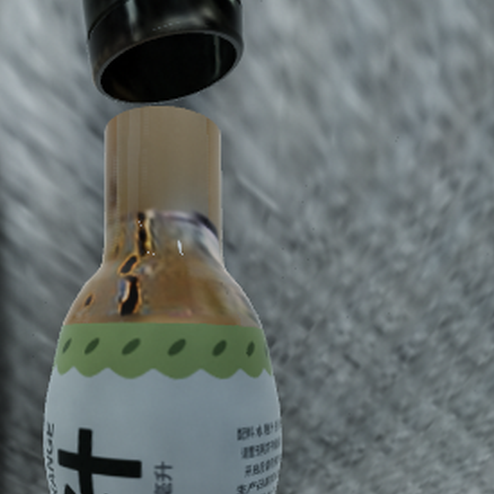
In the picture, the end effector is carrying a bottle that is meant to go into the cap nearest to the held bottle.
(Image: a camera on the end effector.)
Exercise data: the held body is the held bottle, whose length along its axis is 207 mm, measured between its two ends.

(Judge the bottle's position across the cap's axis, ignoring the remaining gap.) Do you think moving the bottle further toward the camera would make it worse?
No
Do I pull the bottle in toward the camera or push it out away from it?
Pull it in toward the camera, 2.4 mm.
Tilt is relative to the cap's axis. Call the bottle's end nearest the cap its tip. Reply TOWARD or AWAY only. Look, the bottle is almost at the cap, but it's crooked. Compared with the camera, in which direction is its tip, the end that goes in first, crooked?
AWAY
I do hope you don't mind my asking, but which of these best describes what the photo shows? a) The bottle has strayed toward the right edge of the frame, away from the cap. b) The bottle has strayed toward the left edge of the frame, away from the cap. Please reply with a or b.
b
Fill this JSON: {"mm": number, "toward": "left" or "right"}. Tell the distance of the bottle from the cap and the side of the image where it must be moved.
{"mm": 2.6, "toward": "right"}
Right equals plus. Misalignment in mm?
-2.6 mm
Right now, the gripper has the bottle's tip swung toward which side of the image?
Right
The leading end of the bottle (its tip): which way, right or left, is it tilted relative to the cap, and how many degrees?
Right, 9°
